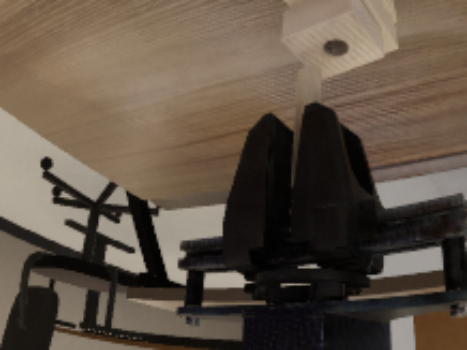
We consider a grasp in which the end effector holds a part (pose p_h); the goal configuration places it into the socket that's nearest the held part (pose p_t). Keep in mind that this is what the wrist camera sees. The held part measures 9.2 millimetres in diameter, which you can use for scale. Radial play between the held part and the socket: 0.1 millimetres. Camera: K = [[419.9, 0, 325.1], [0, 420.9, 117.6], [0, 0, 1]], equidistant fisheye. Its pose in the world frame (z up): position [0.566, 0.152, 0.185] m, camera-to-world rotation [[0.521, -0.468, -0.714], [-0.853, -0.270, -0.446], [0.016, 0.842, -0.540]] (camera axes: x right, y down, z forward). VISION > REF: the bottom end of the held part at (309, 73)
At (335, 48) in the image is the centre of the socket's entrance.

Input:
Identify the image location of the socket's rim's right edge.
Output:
(348, 48)

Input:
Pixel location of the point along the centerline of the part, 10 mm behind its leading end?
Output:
(308, 94)

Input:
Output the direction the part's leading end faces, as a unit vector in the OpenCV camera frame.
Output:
[0.01, -0.84, 0.55]

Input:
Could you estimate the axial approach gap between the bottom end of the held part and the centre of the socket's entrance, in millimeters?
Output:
6.3

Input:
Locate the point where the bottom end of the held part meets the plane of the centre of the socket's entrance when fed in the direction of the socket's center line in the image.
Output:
(309, 61)

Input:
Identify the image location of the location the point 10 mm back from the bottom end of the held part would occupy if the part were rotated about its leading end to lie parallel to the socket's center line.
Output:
(309, 94)

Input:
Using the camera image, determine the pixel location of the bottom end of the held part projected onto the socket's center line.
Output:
(336, 61)

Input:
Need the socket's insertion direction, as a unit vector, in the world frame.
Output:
[0.00, 0.00, -1.00]

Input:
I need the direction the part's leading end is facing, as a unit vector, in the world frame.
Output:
[0.01, -0.03, -1.00]

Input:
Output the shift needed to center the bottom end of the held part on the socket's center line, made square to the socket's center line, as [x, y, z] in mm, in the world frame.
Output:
[11.3, -5.1, 0.0]

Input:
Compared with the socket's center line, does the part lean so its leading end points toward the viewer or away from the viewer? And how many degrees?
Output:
0°

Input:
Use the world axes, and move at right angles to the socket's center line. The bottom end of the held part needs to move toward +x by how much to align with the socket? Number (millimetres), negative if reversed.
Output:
11.3

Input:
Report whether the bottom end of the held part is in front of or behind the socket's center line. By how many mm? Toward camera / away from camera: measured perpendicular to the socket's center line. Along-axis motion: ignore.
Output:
6.9 mm behind

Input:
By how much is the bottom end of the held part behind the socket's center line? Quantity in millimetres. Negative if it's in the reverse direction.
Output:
6.9
